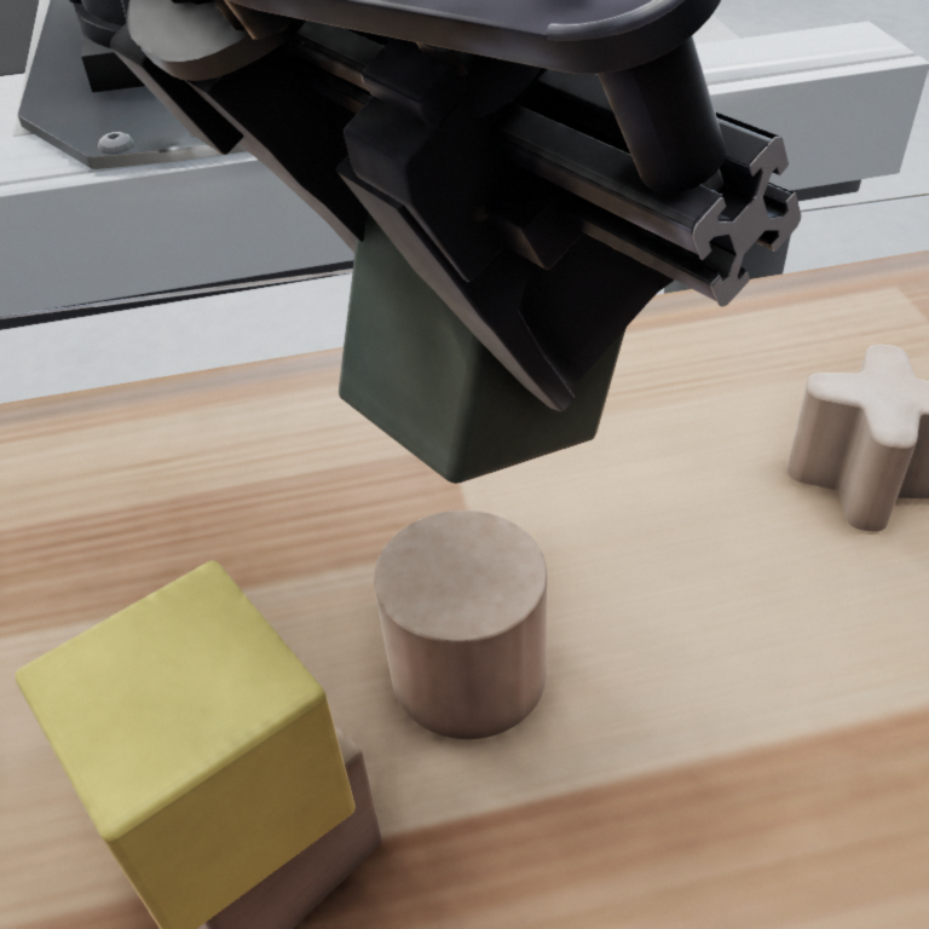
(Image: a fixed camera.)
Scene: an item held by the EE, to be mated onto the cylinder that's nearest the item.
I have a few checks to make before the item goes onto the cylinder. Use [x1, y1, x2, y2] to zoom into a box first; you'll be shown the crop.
[230, 270, 690, 730]
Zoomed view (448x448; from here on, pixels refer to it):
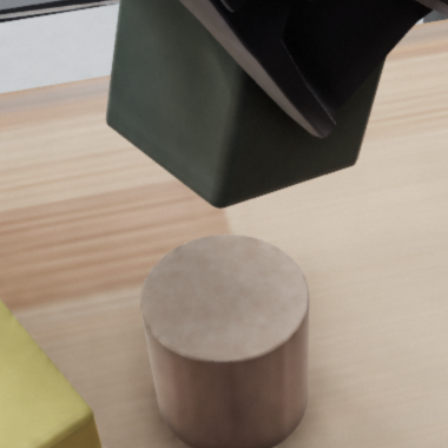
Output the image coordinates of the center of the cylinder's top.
(224,293)
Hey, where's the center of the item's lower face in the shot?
(231,143)
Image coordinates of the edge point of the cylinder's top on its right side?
(309,287)
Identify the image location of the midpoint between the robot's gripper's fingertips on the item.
(283,28)
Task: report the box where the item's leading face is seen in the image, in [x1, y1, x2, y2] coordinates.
[101, 87, 360, 213]
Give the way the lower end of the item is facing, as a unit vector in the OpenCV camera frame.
[-0.16, 0.84, 0.52]
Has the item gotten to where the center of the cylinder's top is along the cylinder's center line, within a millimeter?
No
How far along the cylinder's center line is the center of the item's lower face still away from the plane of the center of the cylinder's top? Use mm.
31.7 mm
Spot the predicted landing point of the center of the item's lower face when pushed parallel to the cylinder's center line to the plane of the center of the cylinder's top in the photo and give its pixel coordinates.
(239,284)
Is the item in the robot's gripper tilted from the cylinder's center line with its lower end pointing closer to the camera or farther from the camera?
Closer
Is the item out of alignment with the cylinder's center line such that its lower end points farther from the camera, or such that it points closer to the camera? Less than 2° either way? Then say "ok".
Closer
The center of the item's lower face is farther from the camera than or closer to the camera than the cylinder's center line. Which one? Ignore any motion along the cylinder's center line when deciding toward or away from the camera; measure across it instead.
Farther
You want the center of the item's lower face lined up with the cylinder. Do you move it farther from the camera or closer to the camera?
Closer
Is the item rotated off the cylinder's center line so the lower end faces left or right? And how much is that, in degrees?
Left, 12.4°
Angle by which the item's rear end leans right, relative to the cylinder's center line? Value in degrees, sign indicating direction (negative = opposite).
12.4
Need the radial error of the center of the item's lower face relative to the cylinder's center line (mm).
3.2 mm
